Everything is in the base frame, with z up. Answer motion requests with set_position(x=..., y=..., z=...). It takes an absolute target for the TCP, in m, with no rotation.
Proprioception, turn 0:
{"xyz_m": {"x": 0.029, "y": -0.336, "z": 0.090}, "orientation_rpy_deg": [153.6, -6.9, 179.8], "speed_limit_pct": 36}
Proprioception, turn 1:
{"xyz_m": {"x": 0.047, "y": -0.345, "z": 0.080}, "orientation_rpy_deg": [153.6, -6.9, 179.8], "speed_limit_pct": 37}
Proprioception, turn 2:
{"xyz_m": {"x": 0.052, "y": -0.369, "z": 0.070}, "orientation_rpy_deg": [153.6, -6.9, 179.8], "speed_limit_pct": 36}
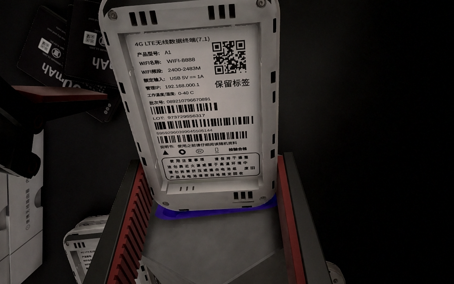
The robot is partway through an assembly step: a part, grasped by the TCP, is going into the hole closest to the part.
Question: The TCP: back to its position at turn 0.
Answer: set_position(x=0.029, y=-0.336, z=0.090)
